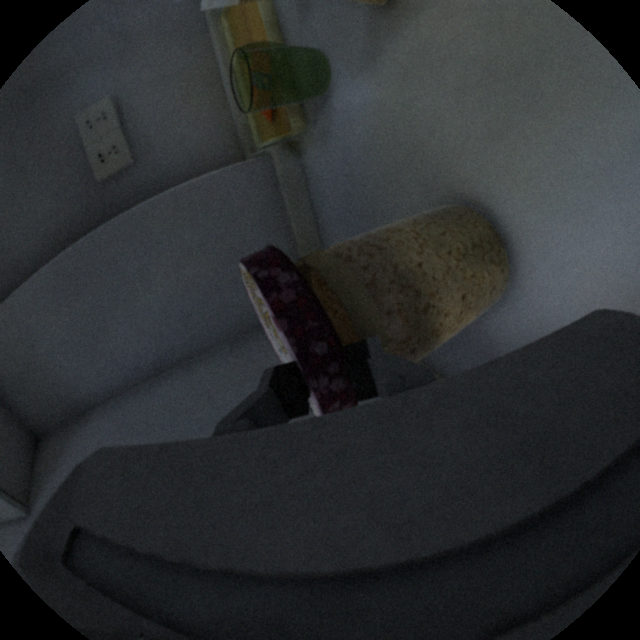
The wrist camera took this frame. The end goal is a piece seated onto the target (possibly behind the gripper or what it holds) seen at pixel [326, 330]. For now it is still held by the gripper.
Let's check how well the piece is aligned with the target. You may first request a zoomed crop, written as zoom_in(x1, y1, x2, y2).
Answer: zoom_in(100, 130, 460, 490)
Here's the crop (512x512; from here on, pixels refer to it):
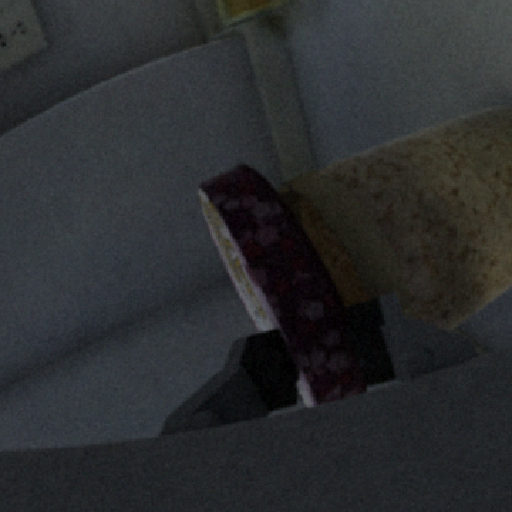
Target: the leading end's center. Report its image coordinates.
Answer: (293, 285)
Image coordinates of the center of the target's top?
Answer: (322, 284)
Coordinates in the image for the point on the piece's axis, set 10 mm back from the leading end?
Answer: (271, 296)
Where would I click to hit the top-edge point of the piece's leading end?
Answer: (235, 173)
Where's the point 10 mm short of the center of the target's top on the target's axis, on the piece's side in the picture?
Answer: (302, 294)
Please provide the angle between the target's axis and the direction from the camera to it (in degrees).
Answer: 75
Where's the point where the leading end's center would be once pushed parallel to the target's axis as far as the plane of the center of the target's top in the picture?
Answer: (324, 269)
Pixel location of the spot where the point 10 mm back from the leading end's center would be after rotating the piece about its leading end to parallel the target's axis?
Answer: (271, 296)
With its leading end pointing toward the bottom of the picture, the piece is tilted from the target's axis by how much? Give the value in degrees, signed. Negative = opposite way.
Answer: -1
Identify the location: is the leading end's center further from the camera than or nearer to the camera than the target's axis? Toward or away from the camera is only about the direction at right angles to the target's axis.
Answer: Nearer
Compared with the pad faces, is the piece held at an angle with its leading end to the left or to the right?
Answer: Right
